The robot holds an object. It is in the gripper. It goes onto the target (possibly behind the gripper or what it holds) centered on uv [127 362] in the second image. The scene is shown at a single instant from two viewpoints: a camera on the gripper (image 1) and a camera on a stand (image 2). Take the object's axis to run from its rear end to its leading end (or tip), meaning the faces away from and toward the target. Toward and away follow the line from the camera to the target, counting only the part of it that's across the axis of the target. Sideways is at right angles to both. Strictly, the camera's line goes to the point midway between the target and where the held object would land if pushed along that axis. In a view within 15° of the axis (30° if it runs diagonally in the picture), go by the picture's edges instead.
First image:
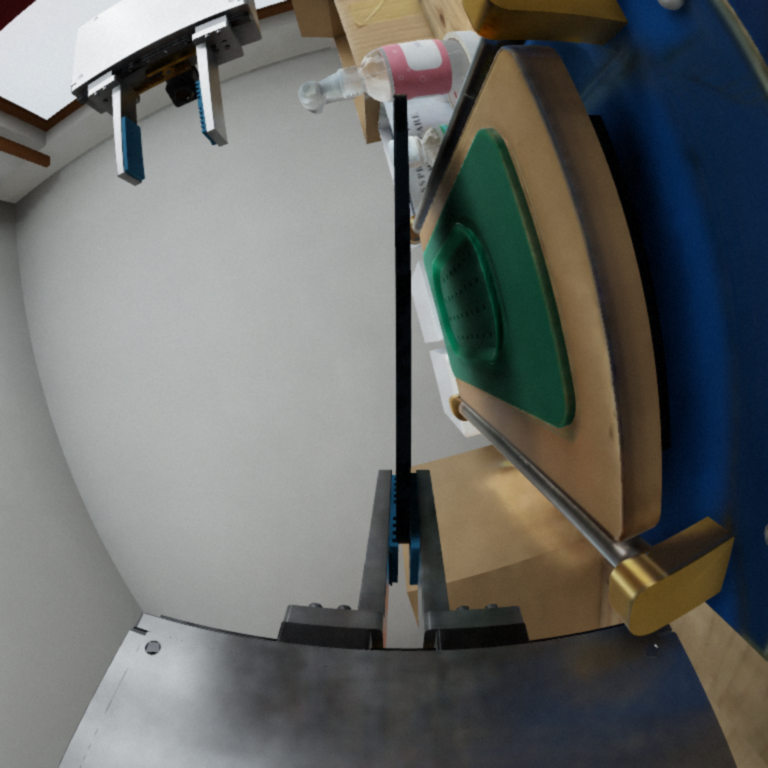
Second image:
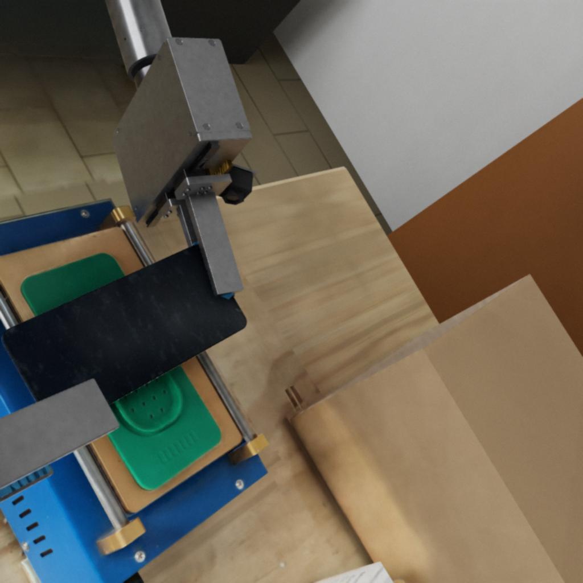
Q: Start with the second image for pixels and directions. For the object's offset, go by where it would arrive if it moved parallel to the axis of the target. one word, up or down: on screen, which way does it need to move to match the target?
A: down

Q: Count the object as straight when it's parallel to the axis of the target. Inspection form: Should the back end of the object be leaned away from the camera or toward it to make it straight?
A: The back end should be leaned 14.5° away from the camera.

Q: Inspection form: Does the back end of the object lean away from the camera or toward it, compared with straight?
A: The back end leans 14.5° toward the camera.
